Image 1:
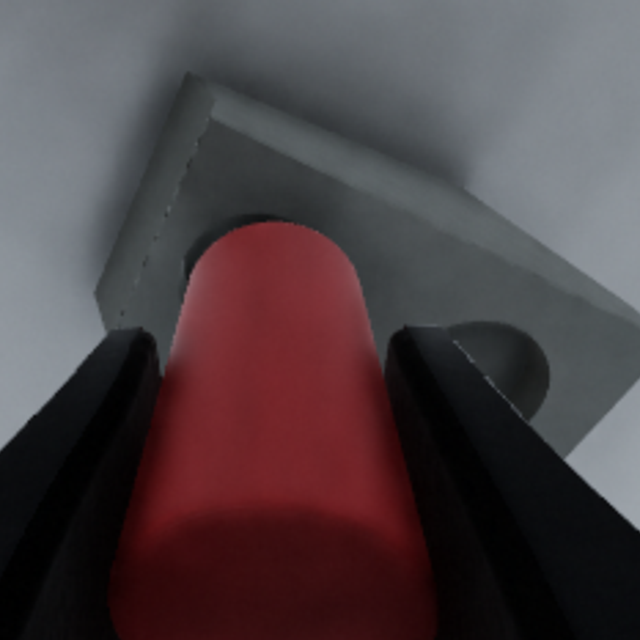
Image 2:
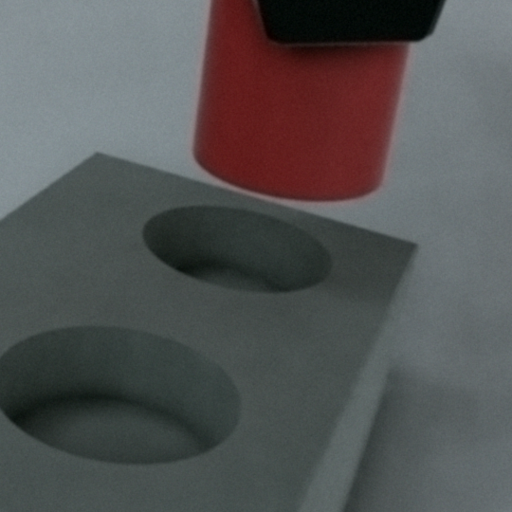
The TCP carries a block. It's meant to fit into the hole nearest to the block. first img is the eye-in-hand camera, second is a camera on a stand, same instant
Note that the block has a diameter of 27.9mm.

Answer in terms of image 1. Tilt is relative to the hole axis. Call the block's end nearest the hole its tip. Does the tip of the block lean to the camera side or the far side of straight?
It leans to the camera side, by 2°.
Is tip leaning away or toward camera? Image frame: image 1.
toward
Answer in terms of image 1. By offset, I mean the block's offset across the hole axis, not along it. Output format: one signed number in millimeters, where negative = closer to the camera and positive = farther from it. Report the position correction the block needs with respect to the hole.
4
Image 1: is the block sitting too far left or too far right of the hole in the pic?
too far right
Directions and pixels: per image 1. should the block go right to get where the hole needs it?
no
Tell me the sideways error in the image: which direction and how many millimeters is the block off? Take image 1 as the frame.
Right, 3 mm
